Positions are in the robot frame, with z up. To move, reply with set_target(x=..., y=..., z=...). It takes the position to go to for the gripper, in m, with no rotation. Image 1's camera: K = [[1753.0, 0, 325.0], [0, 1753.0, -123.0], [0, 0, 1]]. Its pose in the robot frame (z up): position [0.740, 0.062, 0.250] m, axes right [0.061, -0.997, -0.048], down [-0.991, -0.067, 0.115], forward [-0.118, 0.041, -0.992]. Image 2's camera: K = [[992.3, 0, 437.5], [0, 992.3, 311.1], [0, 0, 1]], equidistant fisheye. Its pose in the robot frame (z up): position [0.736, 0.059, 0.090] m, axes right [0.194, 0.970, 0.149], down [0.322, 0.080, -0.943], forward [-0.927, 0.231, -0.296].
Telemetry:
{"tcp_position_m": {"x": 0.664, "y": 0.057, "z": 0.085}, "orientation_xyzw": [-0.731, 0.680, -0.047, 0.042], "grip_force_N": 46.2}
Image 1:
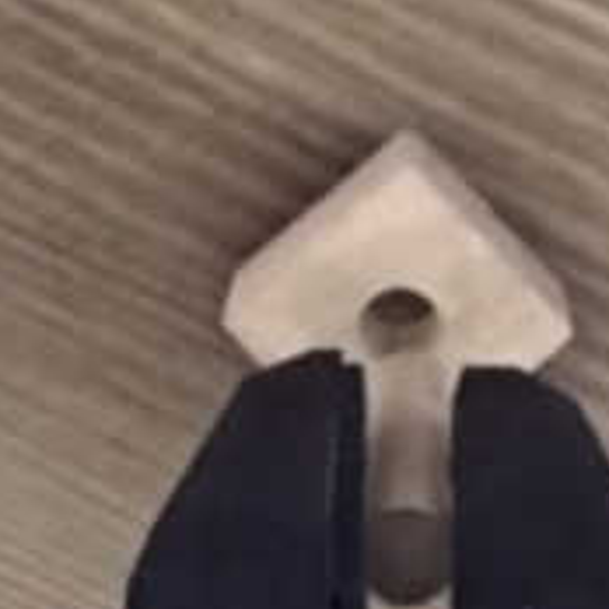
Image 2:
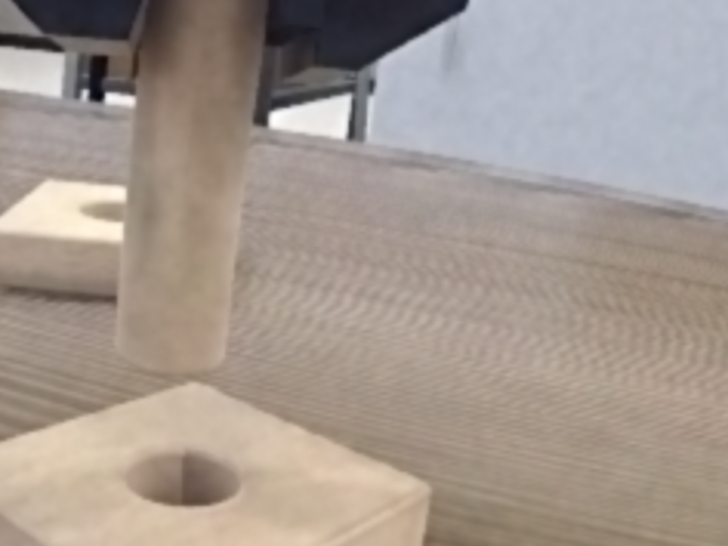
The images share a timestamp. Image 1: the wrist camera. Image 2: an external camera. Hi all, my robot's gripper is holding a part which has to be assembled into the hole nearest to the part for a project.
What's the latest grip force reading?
46.2 N
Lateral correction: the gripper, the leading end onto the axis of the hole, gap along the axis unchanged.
set_target(x=0.667, y=0.059, z=0.085)
